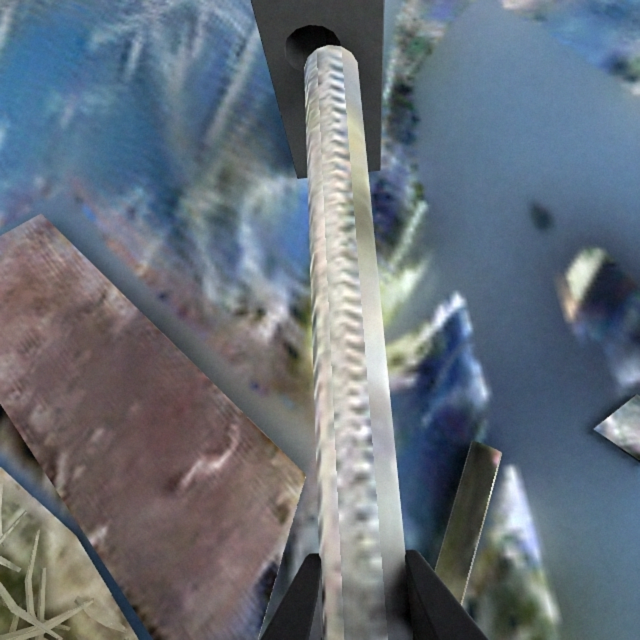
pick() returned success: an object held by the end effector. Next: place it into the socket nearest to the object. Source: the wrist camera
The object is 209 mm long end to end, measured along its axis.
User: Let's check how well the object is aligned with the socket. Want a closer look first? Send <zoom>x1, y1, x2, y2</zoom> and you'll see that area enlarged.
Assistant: <zoom>130, 0, 480, 350</zoom>
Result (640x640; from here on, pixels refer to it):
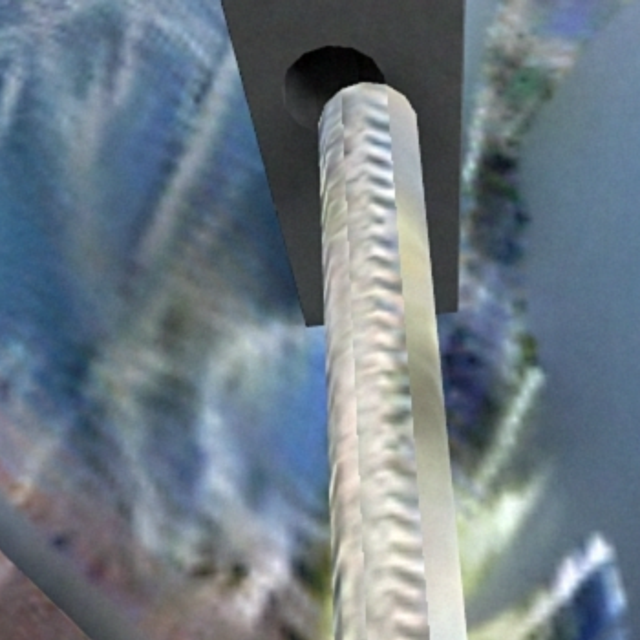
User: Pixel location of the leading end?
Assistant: [367, 128]
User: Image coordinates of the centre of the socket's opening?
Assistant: [334, 92]
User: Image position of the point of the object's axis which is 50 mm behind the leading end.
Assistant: [381, 347]
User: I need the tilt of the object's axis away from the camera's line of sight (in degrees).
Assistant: 38 deg
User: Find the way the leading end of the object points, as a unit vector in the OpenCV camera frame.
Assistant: [-0.03, -0.91, 0.41]
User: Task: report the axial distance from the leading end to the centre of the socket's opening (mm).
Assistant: 7.2 mm
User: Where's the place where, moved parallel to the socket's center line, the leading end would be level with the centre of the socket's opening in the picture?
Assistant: [366, 97]
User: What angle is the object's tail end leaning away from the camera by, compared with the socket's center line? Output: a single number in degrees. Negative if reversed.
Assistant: -6
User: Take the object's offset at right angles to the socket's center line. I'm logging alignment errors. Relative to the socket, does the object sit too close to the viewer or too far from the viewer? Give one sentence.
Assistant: It sits too far from the viewer.
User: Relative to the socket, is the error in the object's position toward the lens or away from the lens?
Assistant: Away from the lens
